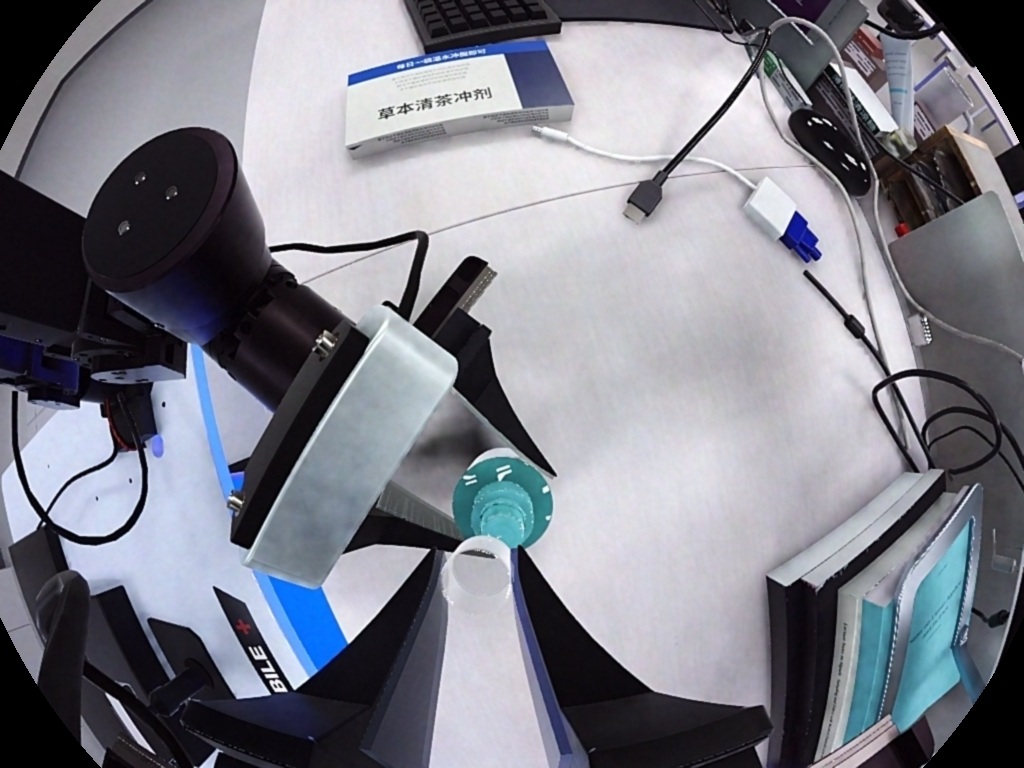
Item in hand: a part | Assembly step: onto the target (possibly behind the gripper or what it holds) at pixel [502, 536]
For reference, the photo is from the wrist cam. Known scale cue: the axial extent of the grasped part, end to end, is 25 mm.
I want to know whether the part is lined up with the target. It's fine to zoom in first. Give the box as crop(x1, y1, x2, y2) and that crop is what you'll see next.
crop(400, 470, 580, 650)
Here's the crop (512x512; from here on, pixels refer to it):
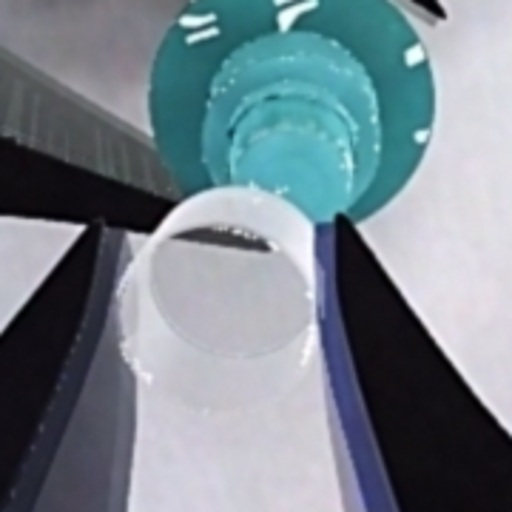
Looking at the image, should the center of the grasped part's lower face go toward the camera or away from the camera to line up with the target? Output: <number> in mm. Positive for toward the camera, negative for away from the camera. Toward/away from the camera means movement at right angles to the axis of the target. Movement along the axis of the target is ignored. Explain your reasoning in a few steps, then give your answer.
Leading end at (237, 273), target at (290, 189)
Gap along the axis ≈ 7.4 mm
Pushed straight on, it lands at (241, 251)
Its miss has a component of 66.9 px away from the camera
Scale that way ≈ 7.71 px/mm
Offset = 66.9 / 7.71 = 8.7 mm
=> 8.7
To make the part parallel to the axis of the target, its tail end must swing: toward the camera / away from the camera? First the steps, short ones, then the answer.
Leading end at (237, 273)
20 mm back along its center line: (221, 310)
If it were straight, that would be at (225, 345)
The difference has a component of 33.4 px toward the camera
At about 9.03 px/mm, that's 33.4 / 9.03 = 3.7 mm
Its tail end leans asin(3.7 / 20) = 11° that way, so its leading end points away from the camera
=> away
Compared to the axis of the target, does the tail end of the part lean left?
yes
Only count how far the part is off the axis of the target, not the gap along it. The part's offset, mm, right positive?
-5.1 mm
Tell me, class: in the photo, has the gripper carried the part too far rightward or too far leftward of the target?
It has carried it too far leftward.
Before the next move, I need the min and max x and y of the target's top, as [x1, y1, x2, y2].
[230, 131, 351, 245]
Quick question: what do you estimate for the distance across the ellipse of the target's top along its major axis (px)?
123
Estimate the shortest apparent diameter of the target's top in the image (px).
114
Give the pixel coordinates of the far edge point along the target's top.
(284, 245)
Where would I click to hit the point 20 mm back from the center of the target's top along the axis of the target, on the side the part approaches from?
(288, 246)
